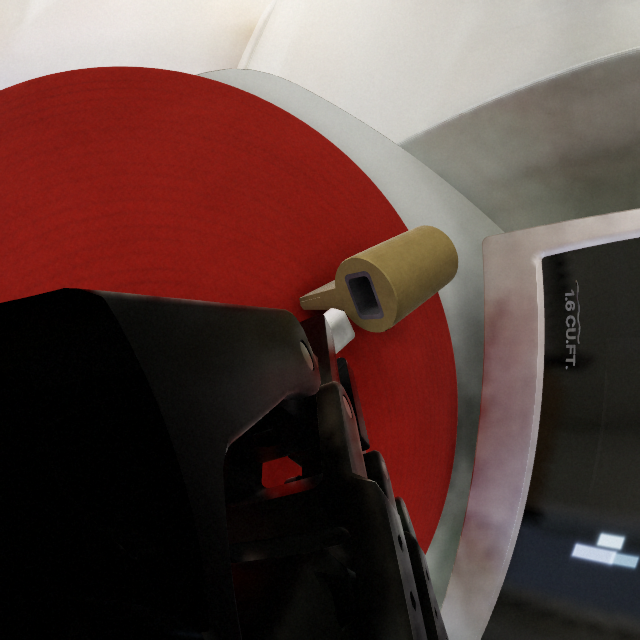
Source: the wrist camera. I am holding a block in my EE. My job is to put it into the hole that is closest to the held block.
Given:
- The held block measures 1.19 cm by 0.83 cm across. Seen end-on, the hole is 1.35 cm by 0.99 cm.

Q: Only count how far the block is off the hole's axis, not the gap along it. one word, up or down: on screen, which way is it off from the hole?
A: down
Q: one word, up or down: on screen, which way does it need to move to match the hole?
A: up
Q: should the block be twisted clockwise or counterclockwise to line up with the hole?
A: counterclockwise
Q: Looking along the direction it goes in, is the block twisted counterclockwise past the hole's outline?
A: No.
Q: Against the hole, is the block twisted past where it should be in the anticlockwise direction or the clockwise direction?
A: clockwise
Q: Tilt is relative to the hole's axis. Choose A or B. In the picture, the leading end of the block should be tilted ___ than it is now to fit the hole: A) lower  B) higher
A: A
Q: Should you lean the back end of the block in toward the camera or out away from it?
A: toward
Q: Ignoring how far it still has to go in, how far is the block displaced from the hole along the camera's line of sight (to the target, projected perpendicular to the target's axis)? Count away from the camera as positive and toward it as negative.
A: +12.0 mm
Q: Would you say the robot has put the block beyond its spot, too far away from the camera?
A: Yes
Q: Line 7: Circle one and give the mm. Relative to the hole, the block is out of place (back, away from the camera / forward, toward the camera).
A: Back, away from the camera, 12.0 mm
